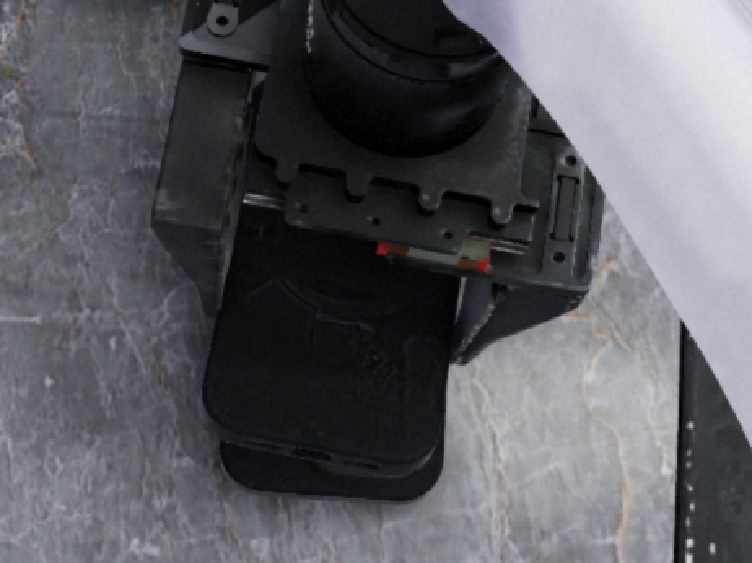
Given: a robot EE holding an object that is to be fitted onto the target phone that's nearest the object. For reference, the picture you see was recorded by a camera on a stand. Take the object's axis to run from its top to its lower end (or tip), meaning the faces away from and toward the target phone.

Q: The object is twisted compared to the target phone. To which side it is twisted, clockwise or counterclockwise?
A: Clockwise
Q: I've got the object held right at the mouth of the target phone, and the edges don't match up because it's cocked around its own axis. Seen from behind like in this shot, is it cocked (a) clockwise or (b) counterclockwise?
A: a
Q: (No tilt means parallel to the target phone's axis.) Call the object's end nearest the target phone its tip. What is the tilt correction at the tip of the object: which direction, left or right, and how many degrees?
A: Right, 3°
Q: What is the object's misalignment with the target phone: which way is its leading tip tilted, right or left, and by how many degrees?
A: Left, 3 degrees
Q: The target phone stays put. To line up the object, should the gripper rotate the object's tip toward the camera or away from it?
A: Rotate the tip 13° away from the camera.
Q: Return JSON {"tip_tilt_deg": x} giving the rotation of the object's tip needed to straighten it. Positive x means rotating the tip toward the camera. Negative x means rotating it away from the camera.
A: {"tip_tilt_deg": -13}
